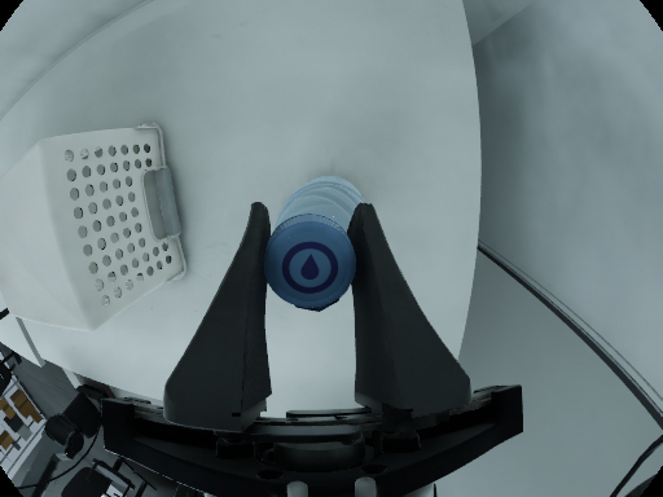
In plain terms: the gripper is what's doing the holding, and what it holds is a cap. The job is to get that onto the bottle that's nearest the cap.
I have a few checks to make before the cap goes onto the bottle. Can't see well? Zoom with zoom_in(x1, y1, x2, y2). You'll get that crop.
zoom_in(210, 150, 450, 390)
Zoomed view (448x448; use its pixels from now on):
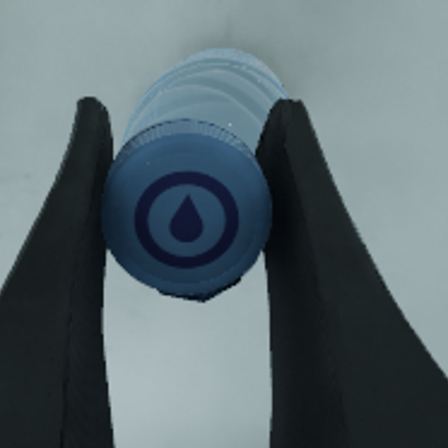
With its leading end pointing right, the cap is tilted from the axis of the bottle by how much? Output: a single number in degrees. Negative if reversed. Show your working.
Leading end at (184, 195)
10 mm back along its center line: (186, 214)
If it were straight, that would be at (178, 215)
The difference has a component of 7.0 px right
At about 5.59 px/mm, that's 7.0 / 5.59 = 1.3 mm
Its rear end leans asin(1.3 / 10) = 7° that way, so its leading end points left
So: -7
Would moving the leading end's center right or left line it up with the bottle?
right
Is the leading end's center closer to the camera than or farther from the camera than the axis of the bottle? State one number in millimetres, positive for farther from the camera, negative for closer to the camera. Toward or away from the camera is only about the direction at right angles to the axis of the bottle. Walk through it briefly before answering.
Leading end at (184, 195), bottle at (190, 252)
Gap along the axis ≈ 2.8 mm
Pushed straight on, it lands at (186, 190)
Its miss has a component of 58.4 px closer to the camera
Scale that way ≈ 4.42 px/mm
Offset = 58.4 / 4.42 = 13.2 mm
So: -13.2
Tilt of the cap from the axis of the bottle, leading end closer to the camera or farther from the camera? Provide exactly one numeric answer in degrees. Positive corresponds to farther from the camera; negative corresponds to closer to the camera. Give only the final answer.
3
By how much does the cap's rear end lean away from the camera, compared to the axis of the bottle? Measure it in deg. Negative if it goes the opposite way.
-3
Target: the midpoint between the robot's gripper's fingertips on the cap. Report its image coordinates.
(185, 134)
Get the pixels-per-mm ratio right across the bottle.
4.7
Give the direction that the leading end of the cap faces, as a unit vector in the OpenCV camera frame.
[-0.10, -0.32, 0.94]
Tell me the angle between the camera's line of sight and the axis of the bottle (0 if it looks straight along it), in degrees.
27°
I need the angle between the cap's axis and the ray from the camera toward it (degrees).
20°
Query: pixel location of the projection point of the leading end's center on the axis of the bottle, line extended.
(188, 258)
